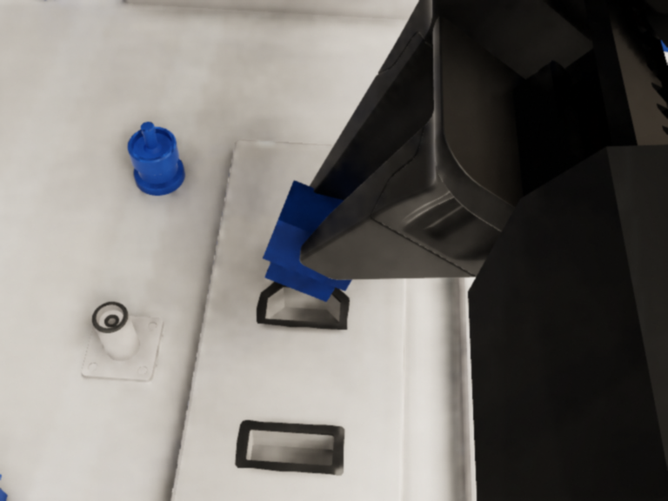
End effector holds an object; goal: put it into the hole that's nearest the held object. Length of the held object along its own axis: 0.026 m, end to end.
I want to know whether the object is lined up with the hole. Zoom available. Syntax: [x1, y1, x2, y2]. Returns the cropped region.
[220, 220, 370, 370]
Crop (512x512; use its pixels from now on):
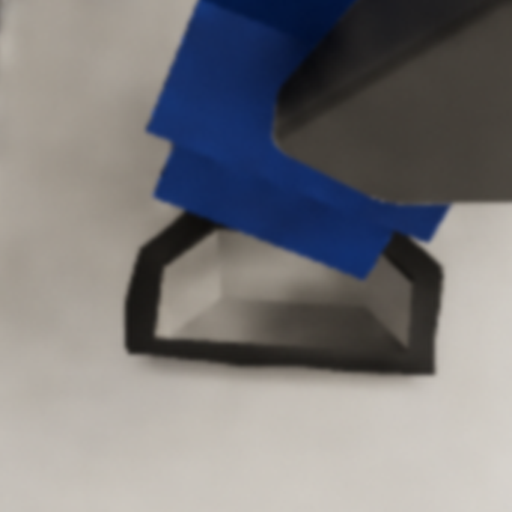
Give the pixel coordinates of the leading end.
(274, 195)
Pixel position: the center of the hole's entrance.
(286, 286)
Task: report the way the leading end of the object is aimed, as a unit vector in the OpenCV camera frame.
[-0.29, 0.55, 0.79]
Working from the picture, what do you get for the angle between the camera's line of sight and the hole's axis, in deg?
30°
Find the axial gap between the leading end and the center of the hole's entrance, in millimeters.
6 mm
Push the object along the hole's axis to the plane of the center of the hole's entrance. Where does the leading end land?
(276, 238)
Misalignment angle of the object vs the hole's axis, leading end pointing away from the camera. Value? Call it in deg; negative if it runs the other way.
0
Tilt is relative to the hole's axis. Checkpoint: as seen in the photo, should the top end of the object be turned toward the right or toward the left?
left
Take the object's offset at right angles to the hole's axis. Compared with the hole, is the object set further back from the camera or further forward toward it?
Further back
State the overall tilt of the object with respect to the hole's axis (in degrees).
16°
